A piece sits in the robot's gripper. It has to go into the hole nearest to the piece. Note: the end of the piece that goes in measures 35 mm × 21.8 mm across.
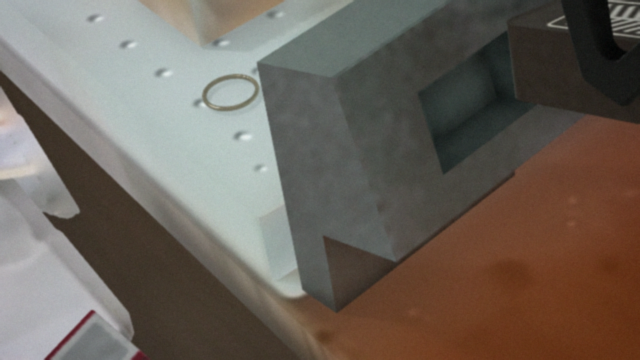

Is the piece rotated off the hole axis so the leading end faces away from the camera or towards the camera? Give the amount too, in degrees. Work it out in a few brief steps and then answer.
If it were straight, the piece would be seen about 48° from end-on
It's seen about 49° from end-on
Its rear end leans 49 - 48 = 1° away from the camera, so its leading end points towards the camera
So: towards, 1°

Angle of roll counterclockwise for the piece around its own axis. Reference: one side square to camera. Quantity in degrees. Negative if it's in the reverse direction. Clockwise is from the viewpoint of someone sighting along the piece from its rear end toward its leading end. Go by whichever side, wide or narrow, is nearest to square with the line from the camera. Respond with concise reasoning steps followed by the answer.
Across its leading end, its midline runs from (539, 5) to (547, 79)
Square to the camera, that would run from (549, 4) to (538, 81)
So it's rolled about 22° counterclockwise
So: 22

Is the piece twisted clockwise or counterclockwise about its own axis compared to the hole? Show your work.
Across its leading end, its midline runs from (539, 5) to (547, 79)
Matched to the hole, that would run from (535, 8) to (552, 76)
So it's rolled about 11° clockwise
So: clockwise

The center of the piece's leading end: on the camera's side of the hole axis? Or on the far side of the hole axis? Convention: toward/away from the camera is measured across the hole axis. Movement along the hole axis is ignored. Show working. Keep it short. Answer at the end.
Leading end at (543, 42), hole at (479, 99)
Gap along the axis ≈ 1.8 mm
Pushed straight in, it lands at (539, 42)
Its miss has a component of 48.5 px away from the camera
Scale that way ≈ 2.46 px/mm
Offset = 48.5 / 2.46 = 19.7 mm
So: far side

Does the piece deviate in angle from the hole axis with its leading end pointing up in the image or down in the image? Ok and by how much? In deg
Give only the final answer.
0°

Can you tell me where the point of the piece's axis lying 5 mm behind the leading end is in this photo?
(557, 44)

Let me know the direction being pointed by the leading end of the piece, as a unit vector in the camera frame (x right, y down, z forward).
[-0.62, -0.18, 0.76]

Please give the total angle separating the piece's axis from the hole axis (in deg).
1°
